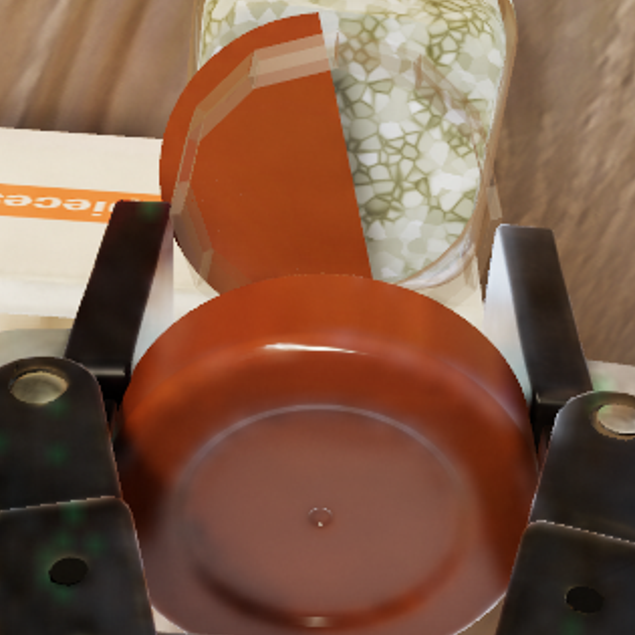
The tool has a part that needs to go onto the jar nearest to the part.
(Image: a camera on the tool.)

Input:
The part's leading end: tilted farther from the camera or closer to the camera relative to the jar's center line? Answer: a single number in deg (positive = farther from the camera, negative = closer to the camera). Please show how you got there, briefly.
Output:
If it were straight, the part would be seen about 35° from end-on
It's seen about 39° from end-on
Its tail end leans 39 - 35 = 4° farther from the camera, so its leading end points closer to the camera
So: -4
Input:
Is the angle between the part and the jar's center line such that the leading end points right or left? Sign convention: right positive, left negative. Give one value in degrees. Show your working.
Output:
Leading end at (323, 446)
10 mm back along its center line: (321, 509)
If it were straight, that would be at (320, 504)
The difference has a component of 0.7 px right
At about 9.85 px/mm, that's 0.7 / 9.85 = 0.1 mm
Its tail end leans asin(0.1 / 10) = 1° that way, so its leading end points left
So: -1
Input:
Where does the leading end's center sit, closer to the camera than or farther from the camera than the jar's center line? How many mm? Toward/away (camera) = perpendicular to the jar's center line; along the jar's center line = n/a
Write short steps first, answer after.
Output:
Leading end at (323, 446), jar at (334, 216)
Gap along the axis ≈ 24.4 mm
Pushed straight on, it lands at (330, 331)
Its miss has a component of 114.5 px farther from the camera
Scale that way ≈ 7.33 px/mm
Offset = 114.5 / 7.33 = 15.6 mm
So: 15.6 mm farther
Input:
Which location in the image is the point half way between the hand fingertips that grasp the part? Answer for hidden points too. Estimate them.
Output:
(330, 270)
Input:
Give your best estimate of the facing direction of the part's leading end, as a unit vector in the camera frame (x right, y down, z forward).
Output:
[0.00, -0.56, 0.83]
